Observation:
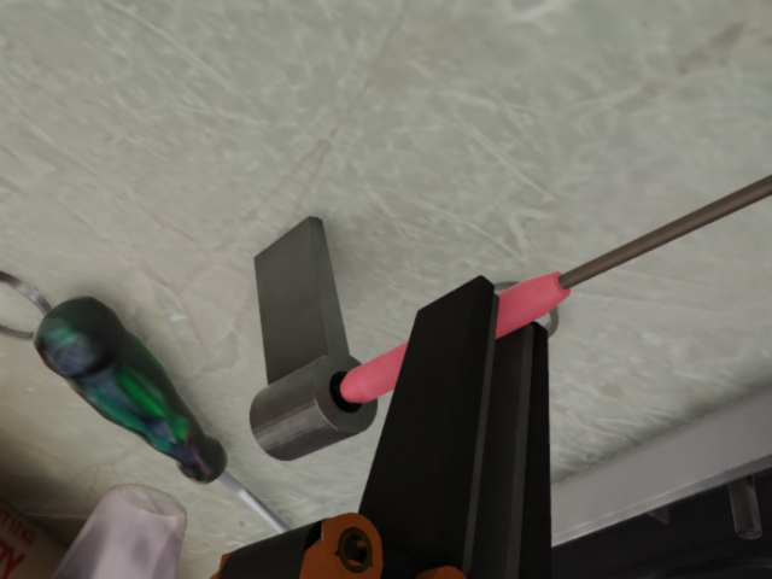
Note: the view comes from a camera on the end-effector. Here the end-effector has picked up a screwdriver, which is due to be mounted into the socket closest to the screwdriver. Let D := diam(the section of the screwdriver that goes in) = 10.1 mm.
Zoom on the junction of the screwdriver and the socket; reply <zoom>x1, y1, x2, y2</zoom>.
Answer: <zoom>270, 340, 410, 480</zoom>
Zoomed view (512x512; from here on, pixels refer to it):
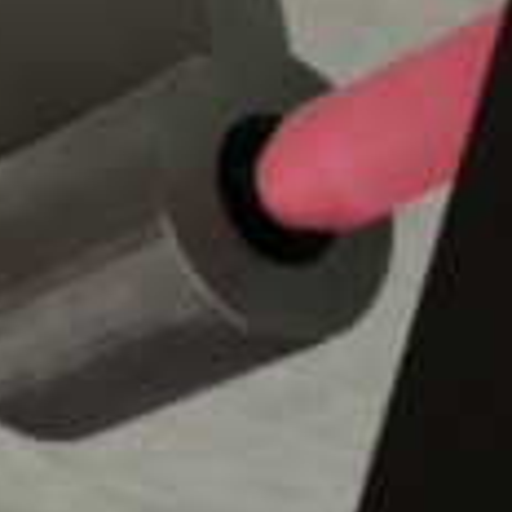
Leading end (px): (290, 185)
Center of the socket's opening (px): (280, 189)
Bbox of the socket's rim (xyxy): [217, 113, 340, 266]
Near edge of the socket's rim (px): (226, 214)
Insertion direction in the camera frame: [-0.67, 0.39, 0.62]
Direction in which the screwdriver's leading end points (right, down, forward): [-0.68, 0.40, 0.62]
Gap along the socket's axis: 5.9 mm

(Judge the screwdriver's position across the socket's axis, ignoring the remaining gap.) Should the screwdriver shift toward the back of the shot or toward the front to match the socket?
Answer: Toward the back
